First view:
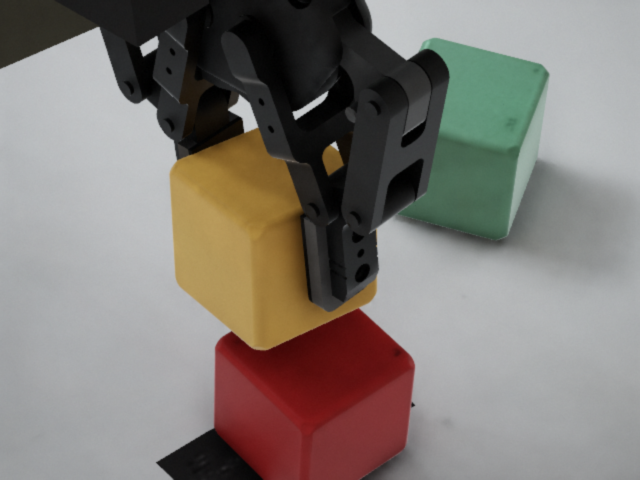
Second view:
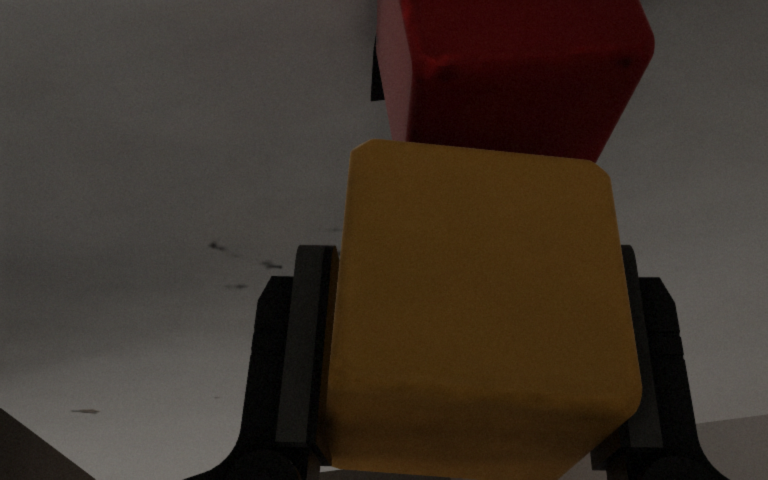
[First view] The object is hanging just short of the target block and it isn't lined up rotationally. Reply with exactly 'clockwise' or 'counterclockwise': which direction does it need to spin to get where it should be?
counterclockwise
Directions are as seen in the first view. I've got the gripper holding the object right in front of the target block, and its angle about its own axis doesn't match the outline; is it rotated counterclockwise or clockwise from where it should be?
It's rotated 4° clockwise from where it should be.
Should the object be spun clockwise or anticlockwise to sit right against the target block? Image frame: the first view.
anticlockwise
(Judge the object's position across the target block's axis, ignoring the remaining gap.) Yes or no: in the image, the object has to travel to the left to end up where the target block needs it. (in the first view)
No
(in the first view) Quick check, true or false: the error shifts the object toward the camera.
False
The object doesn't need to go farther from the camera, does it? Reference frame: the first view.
No, it doesn't.
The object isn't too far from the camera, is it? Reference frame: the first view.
Yes, it is.
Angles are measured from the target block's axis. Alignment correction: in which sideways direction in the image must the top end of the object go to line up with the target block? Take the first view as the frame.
Right
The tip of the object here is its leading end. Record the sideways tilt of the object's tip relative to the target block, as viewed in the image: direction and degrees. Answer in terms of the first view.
Right, 3°
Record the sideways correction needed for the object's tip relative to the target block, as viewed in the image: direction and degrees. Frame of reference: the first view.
Left, 3°
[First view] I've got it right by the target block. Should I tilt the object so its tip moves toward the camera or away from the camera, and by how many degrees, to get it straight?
Tip away from the camera, 12°
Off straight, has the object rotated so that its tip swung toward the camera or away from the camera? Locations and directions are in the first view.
Toward the camera
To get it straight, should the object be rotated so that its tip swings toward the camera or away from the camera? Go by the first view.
Away from the camera
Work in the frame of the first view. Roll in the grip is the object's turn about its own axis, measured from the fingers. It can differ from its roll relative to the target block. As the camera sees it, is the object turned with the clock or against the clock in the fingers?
with
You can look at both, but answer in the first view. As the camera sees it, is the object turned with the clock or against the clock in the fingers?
with
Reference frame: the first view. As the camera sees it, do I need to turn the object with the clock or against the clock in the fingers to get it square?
against
